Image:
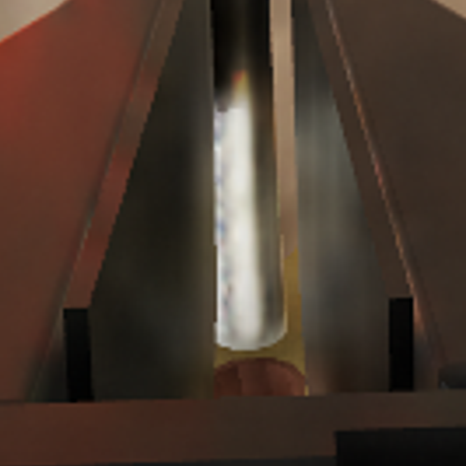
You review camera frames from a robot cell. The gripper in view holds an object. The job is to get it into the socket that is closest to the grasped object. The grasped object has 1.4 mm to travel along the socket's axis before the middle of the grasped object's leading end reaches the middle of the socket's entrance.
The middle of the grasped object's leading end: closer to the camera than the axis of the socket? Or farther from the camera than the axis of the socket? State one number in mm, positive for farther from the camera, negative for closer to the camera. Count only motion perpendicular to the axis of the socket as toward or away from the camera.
5.1
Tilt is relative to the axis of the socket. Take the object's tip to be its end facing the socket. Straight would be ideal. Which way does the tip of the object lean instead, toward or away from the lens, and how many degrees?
Toward the lens, 2°
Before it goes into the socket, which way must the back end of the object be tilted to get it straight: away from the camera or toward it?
The back end must be tilted 2° toward the camera.
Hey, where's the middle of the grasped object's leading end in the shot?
[246, 328]
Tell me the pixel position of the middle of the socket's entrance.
[250, 389]
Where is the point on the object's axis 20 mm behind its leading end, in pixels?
[236, 74]
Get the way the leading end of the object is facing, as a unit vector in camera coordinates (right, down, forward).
[0.00, 0.87, 0.49]
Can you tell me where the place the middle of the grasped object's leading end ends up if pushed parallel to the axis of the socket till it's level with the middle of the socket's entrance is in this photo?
[249, 344]
